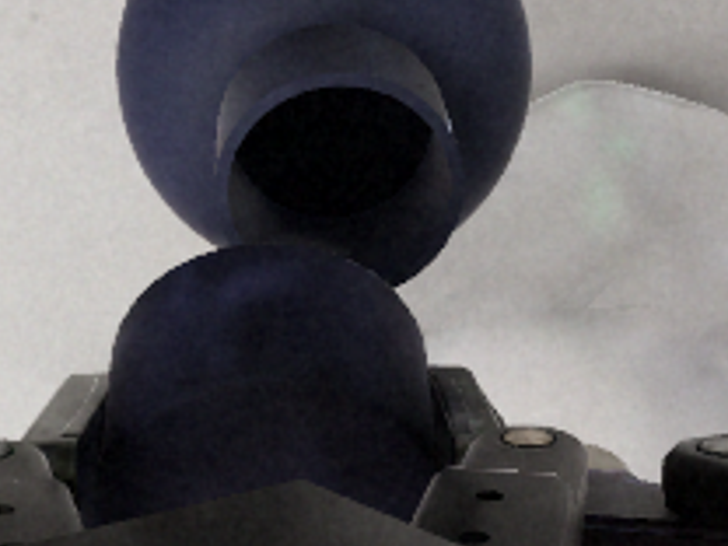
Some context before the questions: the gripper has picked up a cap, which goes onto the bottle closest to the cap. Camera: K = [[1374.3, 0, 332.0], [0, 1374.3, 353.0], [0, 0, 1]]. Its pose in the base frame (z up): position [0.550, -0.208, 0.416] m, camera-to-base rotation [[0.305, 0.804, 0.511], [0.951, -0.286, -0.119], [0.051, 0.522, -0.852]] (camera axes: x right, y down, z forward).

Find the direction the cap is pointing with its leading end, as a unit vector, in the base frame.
[-0.13, 0.06, -0.99]

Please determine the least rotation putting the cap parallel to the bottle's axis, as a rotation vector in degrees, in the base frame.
[-3, -7, 0]

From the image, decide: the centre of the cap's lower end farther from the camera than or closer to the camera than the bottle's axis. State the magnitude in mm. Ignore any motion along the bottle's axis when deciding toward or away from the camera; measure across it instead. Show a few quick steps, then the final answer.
Leading end at (269, 367), bottle at (339, 192)
Gap along the axis ≈ 24.7 mm
Pushed straight on, it lands at (267, 280)
Its miss has a component of 82.9 px farther from the camera
Scale that way ≈ 6.06 px/mm
Offset = 82.9 / 6.06 = 13.7 mm
So: farther, 13.7 mm

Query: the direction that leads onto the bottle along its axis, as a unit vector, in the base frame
[0.00, 0.00, -1.00]

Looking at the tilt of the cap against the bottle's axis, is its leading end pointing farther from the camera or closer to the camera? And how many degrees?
closer, 8°

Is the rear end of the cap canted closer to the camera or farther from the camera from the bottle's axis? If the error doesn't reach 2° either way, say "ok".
farther
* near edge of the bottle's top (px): (333, 71)
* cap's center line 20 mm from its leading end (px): (269, 471)
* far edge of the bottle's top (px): (345, 302)
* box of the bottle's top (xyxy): [213, 71, 464, 302]
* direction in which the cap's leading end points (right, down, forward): [-0.03, -0.64, 0.77]
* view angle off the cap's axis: 40°
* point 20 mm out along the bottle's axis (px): (348, 255)
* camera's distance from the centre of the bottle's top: 20.1 cm
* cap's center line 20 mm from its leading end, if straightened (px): (271, 454)
